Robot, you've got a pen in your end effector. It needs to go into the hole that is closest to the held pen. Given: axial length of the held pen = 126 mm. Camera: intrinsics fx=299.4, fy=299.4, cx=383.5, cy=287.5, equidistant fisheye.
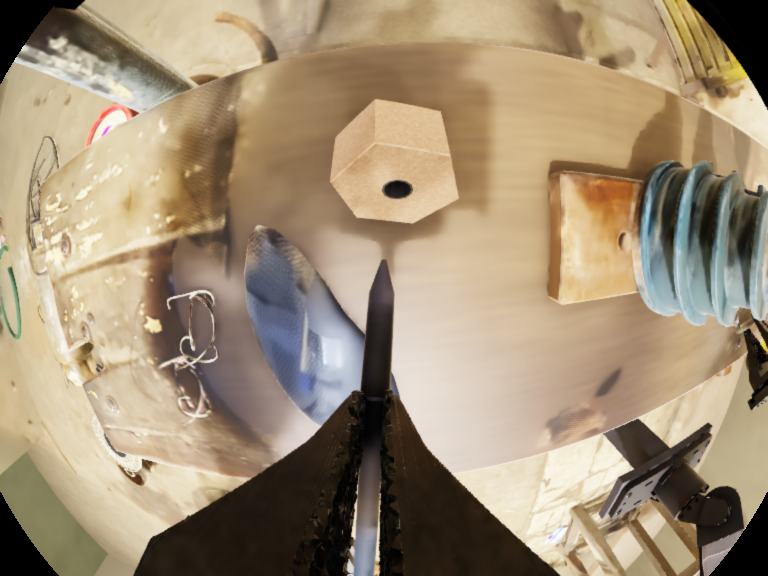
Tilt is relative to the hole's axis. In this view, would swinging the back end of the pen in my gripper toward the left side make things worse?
Yes
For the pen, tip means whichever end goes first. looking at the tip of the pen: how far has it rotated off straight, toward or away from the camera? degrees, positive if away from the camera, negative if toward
-3°
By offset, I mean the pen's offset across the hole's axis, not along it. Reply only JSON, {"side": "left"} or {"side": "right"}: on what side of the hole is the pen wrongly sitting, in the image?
{"side": "left"}
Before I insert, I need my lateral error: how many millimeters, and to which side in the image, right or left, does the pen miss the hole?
6.0 mm, left
